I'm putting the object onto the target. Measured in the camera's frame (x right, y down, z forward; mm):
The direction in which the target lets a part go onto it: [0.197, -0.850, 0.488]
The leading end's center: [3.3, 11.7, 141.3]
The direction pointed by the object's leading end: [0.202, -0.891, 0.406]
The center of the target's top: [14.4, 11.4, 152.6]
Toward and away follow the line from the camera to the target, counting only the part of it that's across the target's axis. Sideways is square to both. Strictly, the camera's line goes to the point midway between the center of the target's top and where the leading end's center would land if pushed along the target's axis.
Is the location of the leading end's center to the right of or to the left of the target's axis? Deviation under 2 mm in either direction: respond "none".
Left
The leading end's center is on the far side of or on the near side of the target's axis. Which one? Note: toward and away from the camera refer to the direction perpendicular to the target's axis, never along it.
Near side
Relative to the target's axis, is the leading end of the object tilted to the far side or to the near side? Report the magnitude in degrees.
5 degrees to the near side
